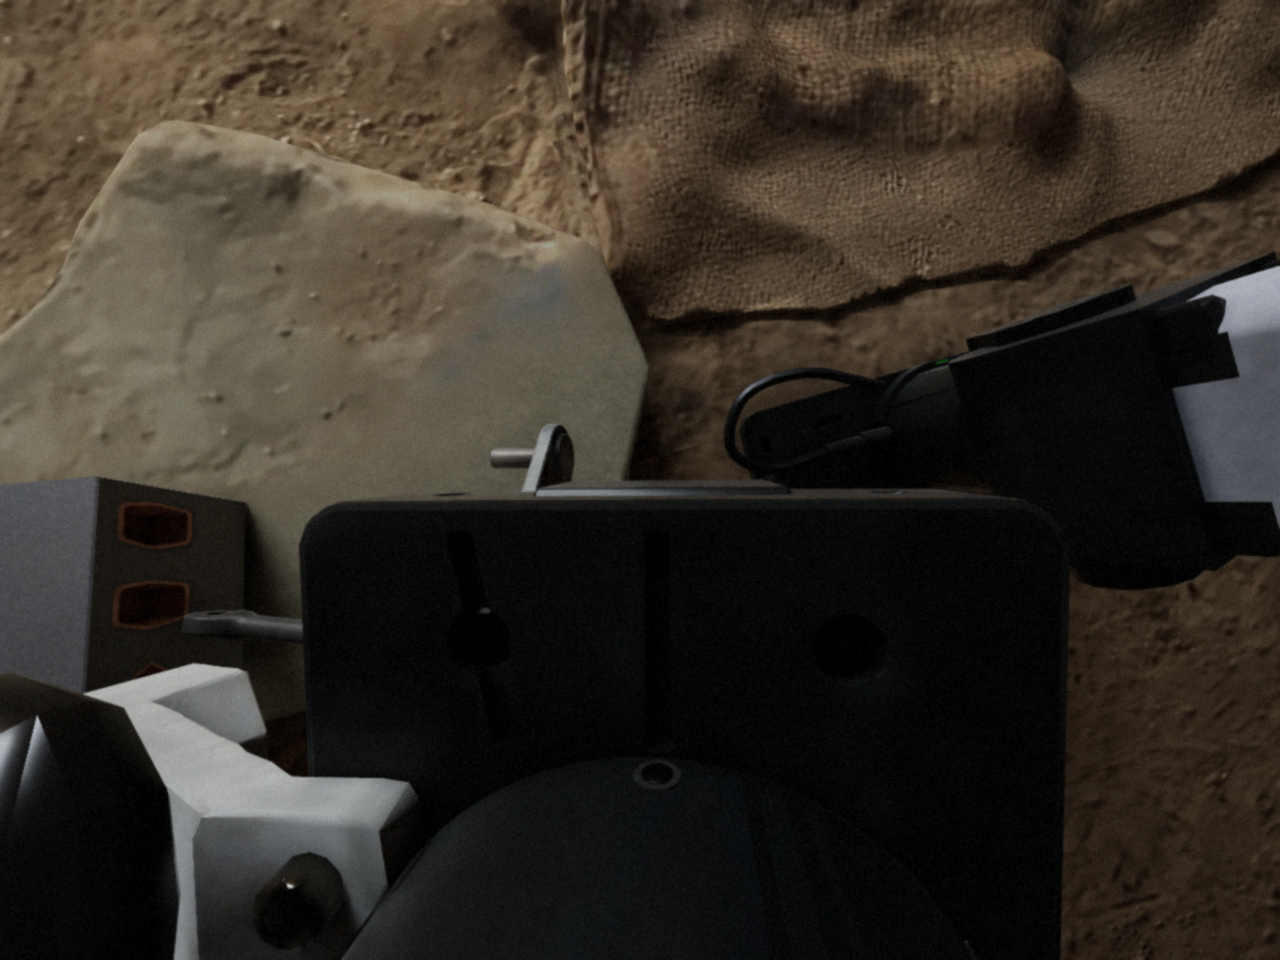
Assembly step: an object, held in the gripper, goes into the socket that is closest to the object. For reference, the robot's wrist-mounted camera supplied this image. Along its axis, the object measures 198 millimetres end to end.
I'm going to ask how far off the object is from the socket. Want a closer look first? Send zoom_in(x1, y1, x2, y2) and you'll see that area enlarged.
zoom_in(10, 500, 330, 820)
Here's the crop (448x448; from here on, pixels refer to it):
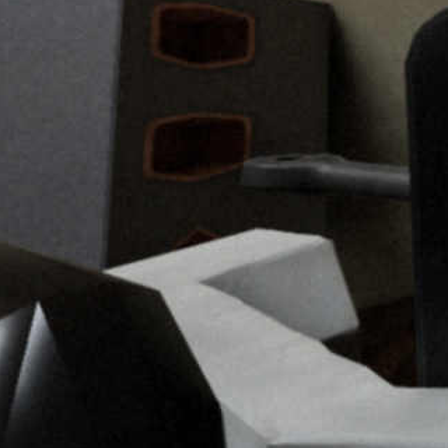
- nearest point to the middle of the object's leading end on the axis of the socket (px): [251, 140]
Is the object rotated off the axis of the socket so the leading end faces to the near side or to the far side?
far side
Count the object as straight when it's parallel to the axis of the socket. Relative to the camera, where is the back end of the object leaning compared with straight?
Toward the camera
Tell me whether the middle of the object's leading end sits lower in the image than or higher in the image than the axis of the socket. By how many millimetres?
lower, 6.8 mm
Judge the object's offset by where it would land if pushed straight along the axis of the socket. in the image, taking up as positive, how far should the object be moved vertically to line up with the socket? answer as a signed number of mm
+6.8 mm
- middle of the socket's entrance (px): [201, 145]
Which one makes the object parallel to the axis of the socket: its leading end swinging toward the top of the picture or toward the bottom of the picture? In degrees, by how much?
down, 8°
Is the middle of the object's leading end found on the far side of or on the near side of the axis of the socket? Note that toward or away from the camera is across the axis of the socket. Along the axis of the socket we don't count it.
far side
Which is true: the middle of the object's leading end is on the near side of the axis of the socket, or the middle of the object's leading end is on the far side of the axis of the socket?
far side
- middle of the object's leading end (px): [261, 169]
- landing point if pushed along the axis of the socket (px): [213, 174]
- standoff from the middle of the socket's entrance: 10.6 mm
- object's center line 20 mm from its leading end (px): [334, 173]
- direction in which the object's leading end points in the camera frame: [-0.99, -0.01, 0.17]
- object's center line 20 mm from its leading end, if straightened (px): [351, 159]
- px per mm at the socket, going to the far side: 3.9
